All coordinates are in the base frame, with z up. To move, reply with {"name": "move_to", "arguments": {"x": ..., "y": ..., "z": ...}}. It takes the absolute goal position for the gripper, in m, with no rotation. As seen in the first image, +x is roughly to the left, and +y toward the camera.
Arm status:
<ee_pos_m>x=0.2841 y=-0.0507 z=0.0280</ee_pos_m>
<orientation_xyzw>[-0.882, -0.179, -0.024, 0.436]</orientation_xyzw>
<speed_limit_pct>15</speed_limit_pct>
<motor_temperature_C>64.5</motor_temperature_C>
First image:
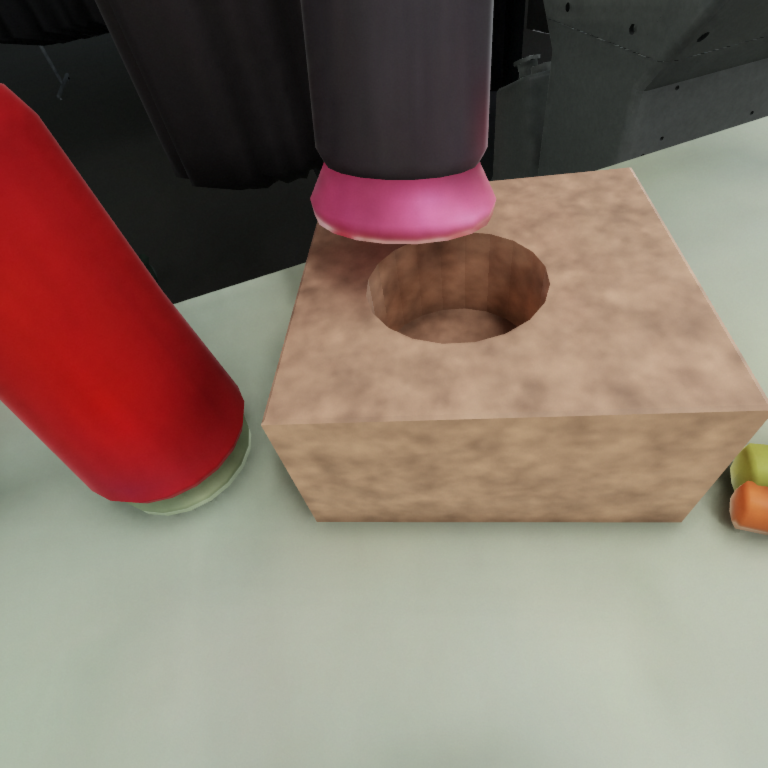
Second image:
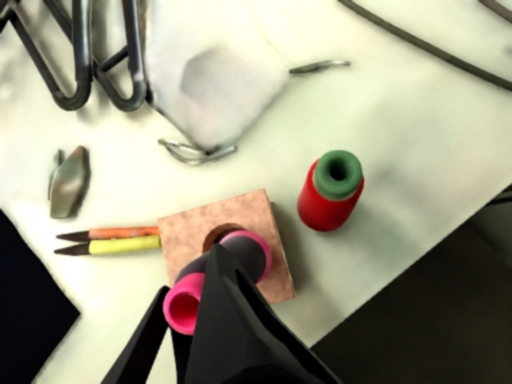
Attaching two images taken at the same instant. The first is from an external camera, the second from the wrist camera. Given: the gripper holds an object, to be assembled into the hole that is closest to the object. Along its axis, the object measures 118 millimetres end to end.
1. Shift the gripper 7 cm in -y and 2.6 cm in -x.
{"name": "move_to", "arguments": {"x": 0.2581, "y": -0.1207, "z": 0.0280}}
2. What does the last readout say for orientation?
[-0.882, -0.179, -0.024, 0.436]
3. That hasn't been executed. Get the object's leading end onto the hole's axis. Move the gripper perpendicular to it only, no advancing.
{"name": "move_to", "arguments": {"x": 0.2729, "y": -0.0405, "z": 0.0280}}
